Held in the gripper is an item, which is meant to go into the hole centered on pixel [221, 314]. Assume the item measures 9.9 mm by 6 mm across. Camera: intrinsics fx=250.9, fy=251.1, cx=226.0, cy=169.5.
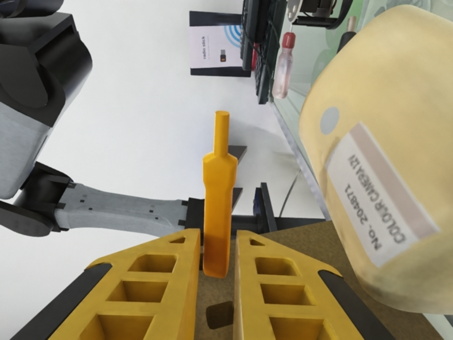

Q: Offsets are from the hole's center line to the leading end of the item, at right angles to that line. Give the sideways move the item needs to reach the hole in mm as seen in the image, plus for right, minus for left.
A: +3.5 mm
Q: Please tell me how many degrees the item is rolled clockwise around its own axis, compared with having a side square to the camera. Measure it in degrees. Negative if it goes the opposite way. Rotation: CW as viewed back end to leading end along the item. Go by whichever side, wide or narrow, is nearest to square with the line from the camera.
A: 9
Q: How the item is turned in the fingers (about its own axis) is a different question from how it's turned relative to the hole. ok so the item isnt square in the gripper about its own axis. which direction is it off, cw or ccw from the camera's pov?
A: cw
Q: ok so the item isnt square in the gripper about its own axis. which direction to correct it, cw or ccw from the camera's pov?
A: ccw
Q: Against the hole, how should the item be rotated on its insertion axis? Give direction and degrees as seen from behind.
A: Anticlockwise 25°
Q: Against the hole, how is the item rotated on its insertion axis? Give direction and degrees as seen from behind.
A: Clockwise 25°
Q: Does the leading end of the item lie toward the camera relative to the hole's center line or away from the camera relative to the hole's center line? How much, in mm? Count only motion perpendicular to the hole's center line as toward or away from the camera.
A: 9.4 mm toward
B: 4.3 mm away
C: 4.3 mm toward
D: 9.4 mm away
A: D
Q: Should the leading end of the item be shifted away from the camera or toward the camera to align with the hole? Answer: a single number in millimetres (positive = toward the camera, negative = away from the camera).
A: 9.4
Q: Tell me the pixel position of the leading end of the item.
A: [215, 271]
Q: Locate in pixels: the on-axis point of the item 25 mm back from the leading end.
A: [217, 231]
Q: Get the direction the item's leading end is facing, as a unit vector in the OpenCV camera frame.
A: [-0.05, 0.80, 0.60]
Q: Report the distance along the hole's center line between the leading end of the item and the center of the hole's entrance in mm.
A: 16.5 mm
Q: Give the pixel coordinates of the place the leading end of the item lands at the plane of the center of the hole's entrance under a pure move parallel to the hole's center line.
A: [214, 291]
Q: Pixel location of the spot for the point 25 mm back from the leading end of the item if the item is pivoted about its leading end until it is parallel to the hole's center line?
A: [217, 231]
